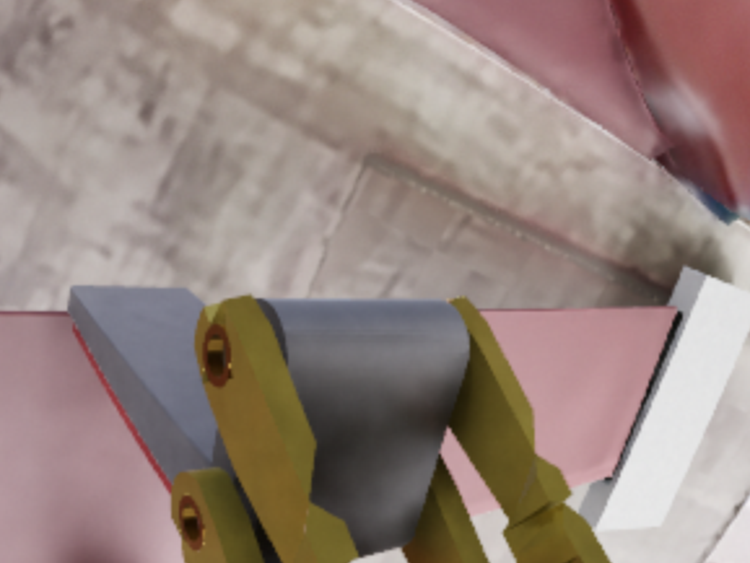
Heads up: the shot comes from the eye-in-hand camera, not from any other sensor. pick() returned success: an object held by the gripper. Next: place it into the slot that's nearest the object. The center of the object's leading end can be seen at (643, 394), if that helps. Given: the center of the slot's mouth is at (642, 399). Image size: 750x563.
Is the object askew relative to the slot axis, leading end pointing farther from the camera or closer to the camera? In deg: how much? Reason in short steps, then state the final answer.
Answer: If it were straight, the object would be seen about 35° from end-on
It's seen about 33° from end-on
Its back end leans 35 - 33 = 2° closer to the camera, so its leading end points farther from the camera
Answer: 2° farther
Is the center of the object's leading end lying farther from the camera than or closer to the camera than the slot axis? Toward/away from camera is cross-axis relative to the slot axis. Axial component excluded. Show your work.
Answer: Leading end at (643, 394), slot at (642, 399)
Gap along the axis ≈ 8.2 mm
Pushed straight in, it lands at (655, 396)
Its miss has a component of 12.4 px closer to the camera
Scale that way ≈ 2.25 px/mm
Offset = 12.4 / 2.25 = 5.5 mm
Answer: Closer
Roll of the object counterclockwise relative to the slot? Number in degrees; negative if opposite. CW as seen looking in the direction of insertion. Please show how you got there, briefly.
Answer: Across its leading end, its midline runs from (610, 473) to (677, 307)
Matched to the slot, that would run from (615, 476) to (672, 305)
So it's rolled about 3° clockwise
Answer: -3
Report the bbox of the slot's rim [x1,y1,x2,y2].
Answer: [602, 309, 684, 486]
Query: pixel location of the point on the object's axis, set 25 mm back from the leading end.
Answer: (602, 401)
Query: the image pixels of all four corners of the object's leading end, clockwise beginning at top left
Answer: (675, 306), (679, 308), (612, 474), (609, 472)
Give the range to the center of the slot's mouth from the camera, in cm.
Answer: 29.1 cm
